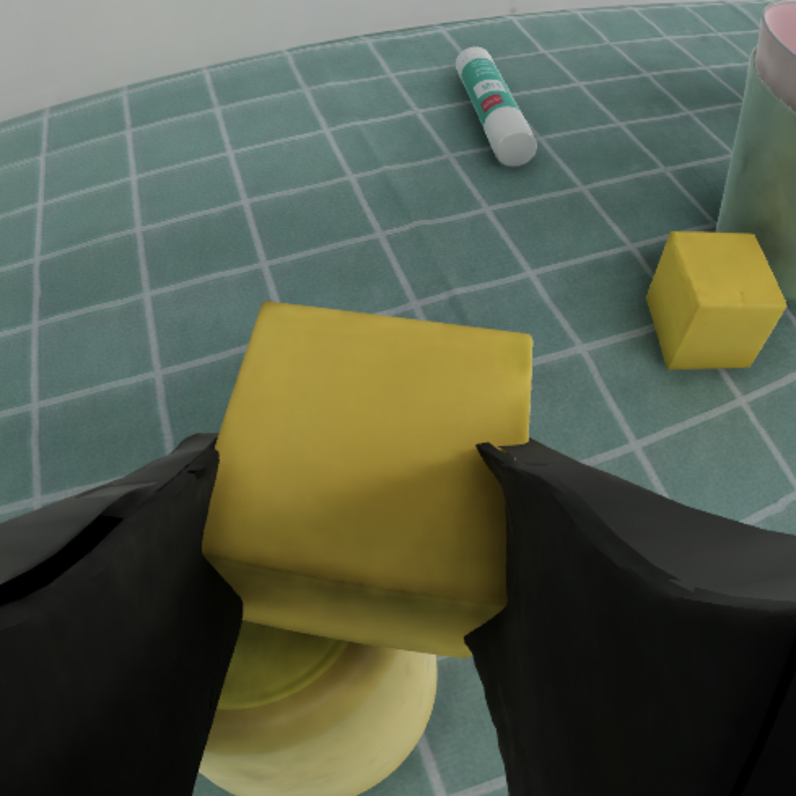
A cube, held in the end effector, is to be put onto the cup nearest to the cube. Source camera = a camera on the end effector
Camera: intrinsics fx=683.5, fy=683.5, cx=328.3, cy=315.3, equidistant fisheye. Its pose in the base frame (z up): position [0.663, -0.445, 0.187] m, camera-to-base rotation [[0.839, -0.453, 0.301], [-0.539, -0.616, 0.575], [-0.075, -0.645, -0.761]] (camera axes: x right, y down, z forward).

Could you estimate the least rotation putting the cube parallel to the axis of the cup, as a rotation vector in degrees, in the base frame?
[-3, 0, 0]
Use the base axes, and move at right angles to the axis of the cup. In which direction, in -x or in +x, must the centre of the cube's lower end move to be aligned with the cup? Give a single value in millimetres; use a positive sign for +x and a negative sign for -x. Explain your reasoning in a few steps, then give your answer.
Move right ≈ -23.3 mm, along [0.97, -0.26, 0.00]
Move away from the camera ≈ 2.3 mm, along [0.26, 0.97, 0.00]
x: -23.3 × 0.97 + 2.3 × 0.26 = -22.0 mm
Answer: -22.0
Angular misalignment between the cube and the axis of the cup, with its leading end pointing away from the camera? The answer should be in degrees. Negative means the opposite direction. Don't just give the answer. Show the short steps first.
Leading end at [373, 537]
30 mm back along its center line: [373, 453]
If it were straight, that would be at [368, 444]
The difference has a component of 10.1 px towards the camera
At about 7.51 px/mm, that's 10.1 / 7.51 = 1.3 mm
Its tail end leans asin(1.3 / 30) = 2° that way, so its leading end points away from the camera
Answer: +2
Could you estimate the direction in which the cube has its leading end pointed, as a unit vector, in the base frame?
[0.01, 0.04, -1.00]
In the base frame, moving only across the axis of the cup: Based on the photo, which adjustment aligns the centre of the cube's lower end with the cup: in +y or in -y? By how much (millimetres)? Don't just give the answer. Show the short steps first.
Move right ≈ -23.3 mm, along [0.97, -0.26, 0.00]
Move away from the camera ≈ 2.3 mm, along [0.26, 0.97, 0.00]
y: -23.3 × -0.26 + 2.3 × 0.97 = 8.3 mm
Answer: 8.3 mm +y
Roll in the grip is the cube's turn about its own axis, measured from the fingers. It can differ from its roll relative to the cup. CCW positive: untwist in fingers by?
+11°
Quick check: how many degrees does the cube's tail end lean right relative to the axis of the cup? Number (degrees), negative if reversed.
0
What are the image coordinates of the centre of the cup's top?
[231, 576]
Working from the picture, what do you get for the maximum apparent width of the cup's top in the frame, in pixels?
327
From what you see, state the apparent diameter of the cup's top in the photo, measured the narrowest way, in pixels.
304
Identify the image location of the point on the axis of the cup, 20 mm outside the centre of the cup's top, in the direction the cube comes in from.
[201, 530]
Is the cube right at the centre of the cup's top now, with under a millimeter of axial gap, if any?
no
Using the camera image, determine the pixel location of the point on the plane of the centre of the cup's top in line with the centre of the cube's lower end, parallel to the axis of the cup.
[373, 546]
